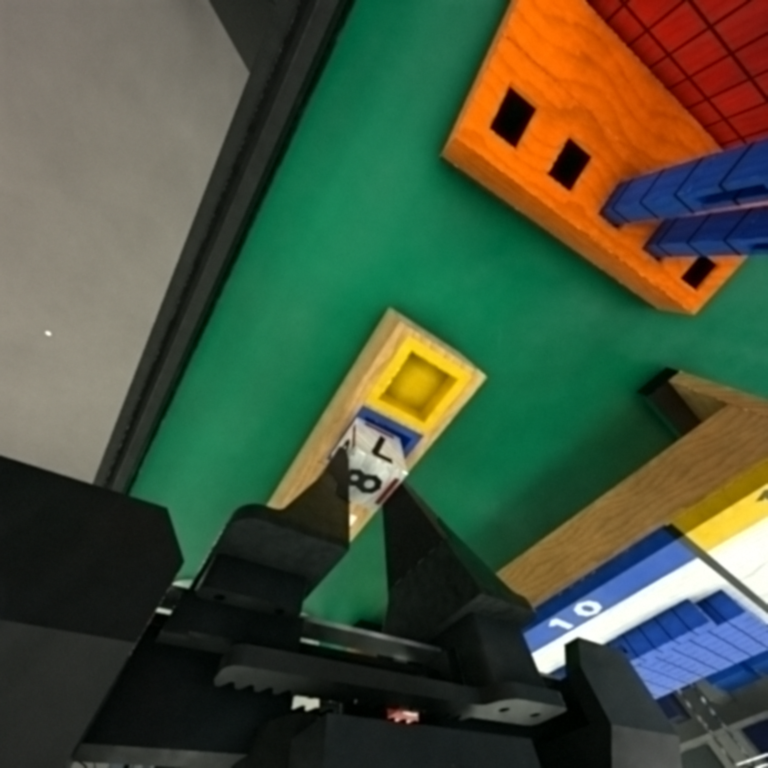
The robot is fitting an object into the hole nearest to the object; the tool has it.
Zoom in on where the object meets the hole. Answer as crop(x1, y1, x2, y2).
crop(300, 380, 460, 540)
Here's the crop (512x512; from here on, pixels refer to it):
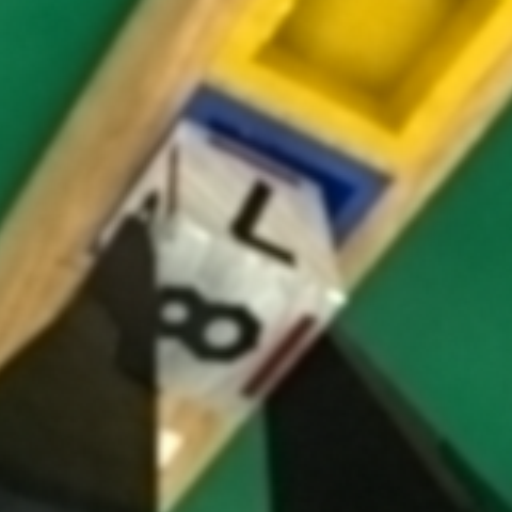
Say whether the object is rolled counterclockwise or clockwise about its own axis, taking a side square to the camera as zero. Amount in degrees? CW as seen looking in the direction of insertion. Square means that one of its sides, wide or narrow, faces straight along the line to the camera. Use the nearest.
clockwise, 33.1°
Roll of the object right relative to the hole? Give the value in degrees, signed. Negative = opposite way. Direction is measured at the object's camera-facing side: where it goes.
1.0
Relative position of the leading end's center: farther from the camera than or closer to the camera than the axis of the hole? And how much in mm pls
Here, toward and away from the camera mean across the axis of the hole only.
closer, 2.5 mm
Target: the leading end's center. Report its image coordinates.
(210, 210)
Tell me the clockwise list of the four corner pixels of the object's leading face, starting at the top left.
(183, 117), (319, 186), (235, 294), (101, 234)
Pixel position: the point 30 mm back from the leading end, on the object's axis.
(214, 329)
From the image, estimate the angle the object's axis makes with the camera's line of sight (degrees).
37.2°
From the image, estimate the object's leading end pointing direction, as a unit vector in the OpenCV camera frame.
[-0.08, -0.40, 0.91]
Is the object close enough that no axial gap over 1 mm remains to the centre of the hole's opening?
yes
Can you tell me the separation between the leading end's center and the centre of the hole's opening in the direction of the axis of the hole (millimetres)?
1.0 mm
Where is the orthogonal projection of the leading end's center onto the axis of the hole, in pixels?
(240, 218)
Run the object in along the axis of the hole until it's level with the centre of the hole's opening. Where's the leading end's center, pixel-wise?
(210, 207)
